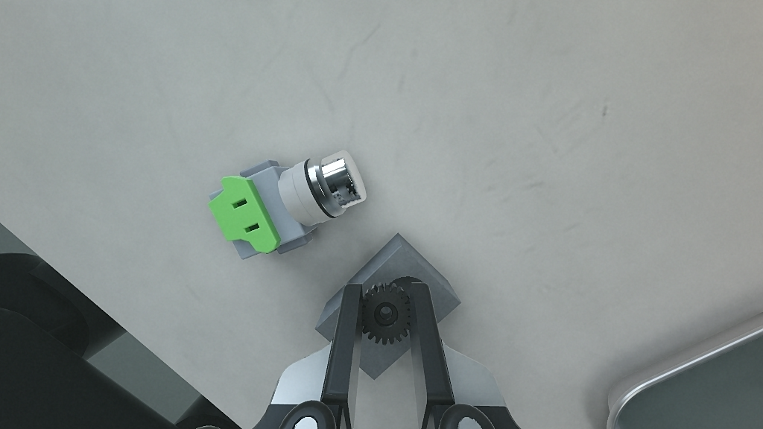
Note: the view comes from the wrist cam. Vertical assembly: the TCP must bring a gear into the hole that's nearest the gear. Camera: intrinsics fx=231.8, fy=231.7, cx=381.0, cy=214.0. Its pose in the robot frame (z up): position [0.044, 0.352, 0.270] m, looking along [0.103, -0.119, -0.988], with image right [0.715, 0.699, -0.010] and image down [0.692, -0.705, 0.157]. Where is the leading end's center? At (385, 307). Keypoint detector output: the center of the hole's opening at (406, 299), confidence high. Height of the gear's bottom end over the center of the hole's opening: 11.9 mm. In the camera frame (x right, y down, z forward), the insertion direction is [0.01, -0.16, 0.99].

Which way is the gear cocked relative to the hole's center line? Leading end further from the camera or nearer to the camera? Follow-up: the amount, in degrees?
Further, 19 deg
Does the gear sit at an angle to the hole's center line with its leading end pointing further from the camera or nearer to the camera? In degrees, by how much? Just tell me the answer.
Further, 19 deg
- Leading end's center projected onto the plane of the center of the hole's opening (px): (385, 294)
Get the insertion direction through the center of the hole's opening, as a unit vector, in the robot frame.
[0.00, 0.00, -1.00]
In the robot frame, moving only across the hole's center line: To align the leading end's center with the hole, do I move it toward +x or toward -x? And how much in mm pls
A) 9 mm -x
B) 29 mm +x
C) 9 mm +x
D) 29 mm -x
C
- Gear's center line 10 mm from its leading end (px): (386, 313)
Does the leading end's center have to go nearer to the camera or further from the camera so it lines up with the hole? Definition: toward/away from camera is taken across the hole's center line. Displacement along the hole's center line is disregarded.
Further
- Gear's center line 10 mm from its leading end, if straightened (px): (386, 322)
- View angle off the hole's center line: 30 deg
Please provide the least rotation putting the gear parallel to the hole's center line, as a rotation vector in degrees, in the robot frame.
[13, 13, 0]
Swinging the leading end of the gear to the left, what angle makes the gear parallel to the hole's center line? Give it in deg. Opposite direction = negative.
-2
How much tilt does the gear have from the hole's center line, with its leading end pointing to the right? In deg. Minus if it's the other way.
-2
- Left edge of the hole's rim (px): (382, 301)
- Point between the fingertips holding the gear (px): (386, 300)
